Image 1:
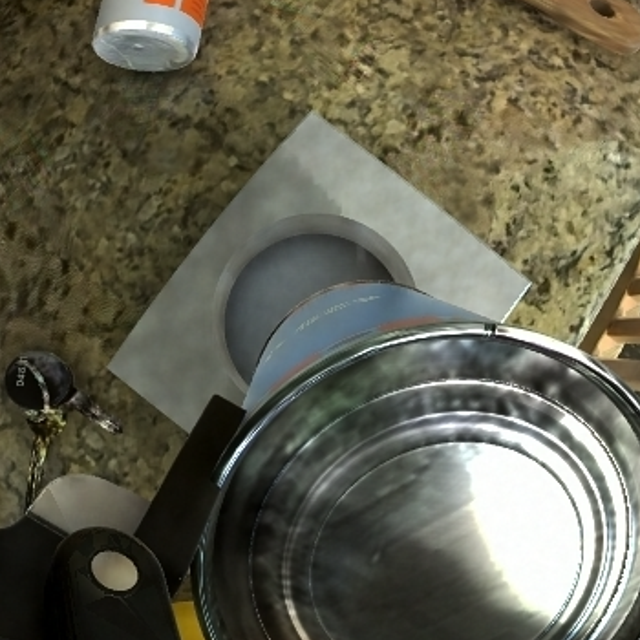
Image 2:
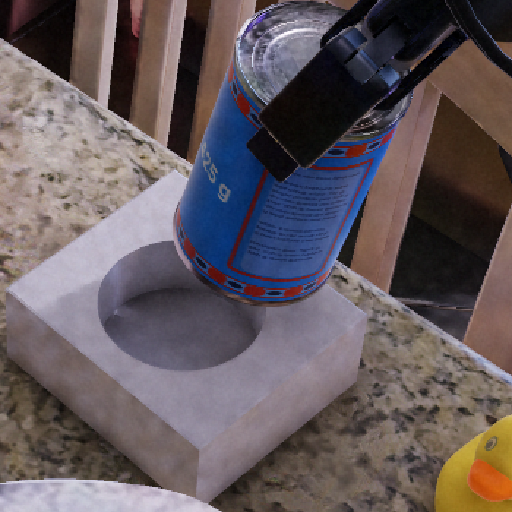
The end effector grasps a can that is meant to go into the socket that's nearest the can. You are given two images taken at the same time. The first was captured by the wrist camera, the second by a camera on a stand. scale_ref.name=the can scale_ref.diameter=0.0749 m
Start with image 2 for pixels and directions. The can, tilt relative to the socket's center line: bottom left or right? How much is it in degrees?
11 degrees left
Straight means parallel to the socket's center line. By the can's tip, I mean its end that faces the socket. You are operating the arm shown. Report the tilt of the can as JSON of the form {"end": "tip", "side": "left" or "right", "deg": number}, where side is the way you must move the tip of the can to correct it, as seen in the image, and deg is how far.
{"end": "tip", "side": "right", "deg": 11}
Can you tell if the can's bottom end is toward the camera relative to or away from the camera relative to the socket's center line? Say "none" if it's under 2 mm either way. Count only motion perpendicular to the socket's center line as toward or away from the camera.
Away
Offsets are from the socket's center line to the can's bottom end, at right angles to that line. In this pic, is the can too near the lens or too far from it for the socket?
Too far
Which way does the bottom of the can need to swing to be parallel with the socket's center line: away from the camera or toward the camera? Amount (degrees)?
0 degrees
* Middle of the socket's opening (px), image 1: (316, 315)
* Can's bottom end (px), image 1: (370, 399)
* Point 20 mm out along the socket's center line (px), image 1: (317, 310)
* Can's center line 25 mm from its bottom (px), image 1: (380, 421)
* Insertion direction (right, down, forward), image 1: [-0.19, -0.02, 0.98]
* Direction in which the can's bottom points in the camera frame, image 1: [-0.19, -0.21, 0.96]
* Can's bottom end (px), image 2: (253, 240)
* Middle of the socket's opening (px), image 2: (181, 303)
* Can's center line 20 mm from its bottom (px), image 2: (265, 211)
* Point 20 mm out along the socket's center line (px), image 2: (183, 275)
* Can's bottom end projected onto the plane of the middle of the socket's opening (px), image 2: (249, 284)
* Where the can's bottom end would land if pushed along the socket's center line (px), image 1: (361, 395)
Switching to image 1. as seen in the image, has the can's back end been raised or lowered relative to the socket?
it's been lowered.
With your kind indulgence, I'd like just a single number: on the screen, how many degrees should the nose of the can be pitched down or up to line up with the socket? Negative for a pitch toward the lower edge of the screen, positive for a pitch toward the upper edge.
-11°
